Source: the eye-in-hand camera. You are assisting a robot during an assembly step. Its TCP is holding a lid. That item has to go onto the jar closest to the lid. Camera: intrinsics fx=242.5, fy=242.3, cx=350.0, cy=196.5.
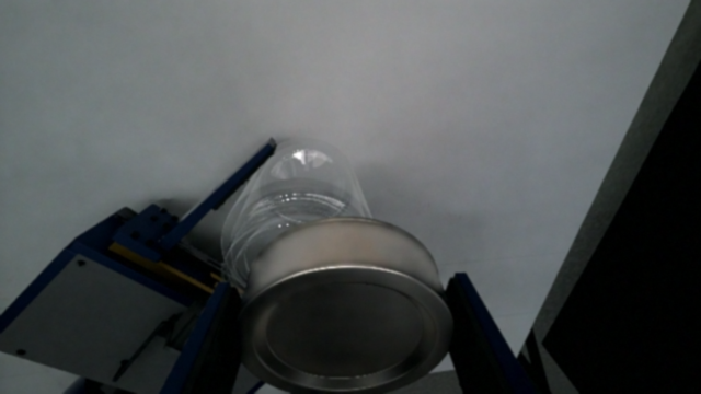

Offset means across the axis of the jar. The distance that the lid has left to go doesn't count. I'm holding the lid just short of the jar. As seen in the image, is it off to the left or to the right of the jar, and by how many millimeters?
To the right, 17.8 mm
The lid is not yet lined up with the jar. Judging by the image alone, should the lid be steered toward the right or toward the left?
Toward the left
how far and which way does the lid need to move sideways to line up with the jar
17.8 mm left
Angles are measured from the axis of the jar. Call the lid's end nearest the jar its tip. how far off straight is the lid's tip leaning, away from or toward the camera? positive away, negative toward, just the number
-2°
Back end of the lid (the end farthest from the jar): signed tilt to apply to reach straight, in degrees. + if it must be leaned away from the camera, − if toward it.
-2°
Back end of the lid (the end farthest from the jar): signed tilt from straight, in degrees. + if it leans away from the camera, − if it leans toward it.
2°
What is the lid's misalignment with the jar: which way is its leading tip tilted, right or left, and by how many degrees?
Right, 4 degrees
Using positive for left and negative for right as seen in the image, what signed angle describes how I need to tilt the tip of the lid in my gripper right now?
4°
